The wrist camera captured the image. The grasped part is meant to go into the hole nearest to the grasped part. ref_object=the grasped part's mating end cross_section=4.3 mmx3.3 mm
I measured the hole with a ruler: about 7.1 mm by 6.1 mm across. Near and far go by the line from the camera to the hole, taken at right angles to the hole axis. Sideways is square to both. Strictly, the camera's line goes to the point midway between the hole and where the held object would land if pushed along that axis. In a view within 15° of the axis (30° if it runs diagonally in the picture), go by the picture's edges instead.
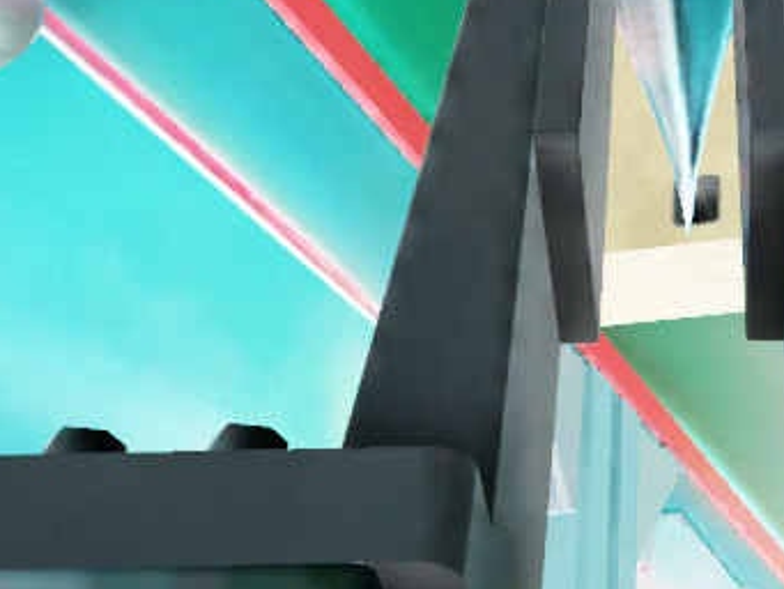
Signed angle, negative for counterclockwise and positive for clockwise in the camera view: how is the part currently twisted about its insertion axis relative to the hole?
-11.2°
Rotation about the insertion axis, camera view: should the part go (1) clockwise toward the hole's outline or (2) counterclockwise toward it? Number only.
1
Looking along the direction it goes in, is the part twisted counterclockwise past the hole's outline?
Yes.
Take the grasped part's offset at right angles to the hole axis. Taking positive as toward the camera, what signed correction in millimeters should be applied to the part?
-7.9 mm
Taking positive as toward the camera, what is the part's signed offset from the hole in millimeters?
+7.9 mm
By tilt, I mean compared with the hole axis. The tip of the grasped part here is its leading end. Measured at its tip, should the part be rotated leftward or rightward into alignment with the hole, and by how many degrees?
Rightward, 11.8°
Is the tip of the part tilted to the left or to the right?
The tip is tilted to the left.
